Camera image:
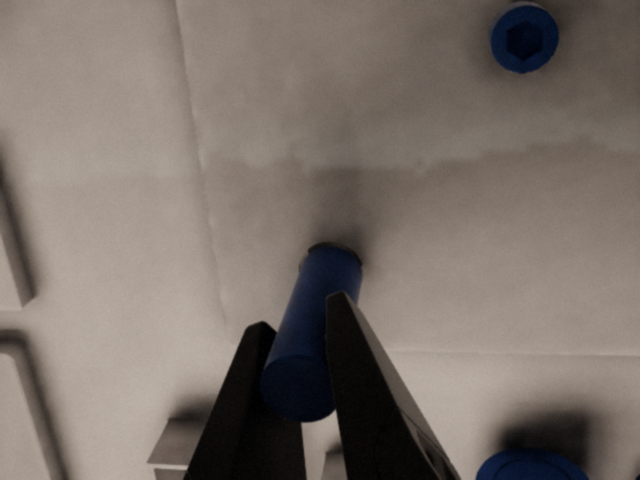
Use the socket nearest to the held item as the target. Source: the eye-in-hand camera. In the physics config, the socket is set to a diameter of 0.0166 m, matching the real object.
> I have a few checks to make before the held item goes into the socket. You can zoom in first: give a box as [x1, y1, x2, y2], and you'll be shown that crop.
[220, 220, 450, 450]
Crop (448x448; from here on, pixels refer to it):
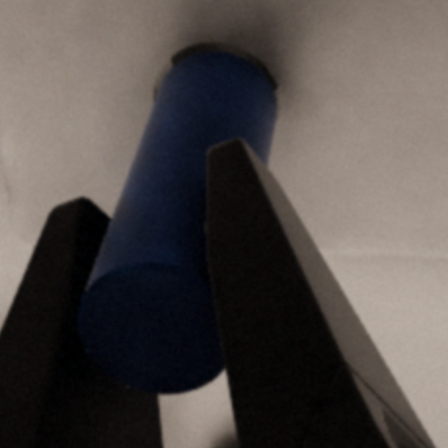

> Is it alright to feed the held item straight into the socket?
Yes. It's lined up and straight, so push it straight in.

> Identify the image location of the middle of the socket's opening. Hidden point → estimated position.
(216, 100)

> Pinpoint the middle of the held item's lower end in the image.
(217, 104)

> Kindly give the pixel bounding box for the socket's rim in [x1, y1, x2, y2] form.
[154, 43, 278, 155]

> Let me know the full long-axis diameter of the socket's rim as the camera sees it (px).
126

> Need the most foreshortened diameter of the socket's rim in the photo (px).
110

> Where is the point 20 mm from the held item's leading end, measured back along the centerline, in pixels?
(196, 181)

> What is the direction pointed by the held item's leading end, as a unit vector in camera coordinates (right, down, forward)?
[0.14, -0.41, 0.90]

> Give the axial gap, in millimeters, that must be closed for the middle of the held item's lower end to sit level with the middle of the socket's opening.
1.2 mm

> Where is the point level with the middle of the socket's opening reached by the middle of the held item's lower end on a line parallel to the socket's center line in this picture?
(218, 100)

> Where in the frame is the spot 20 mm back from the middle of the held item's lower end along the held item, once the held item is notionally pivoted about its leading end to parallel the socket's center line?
(195, 182)

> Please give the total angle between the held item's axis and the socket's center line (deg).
0
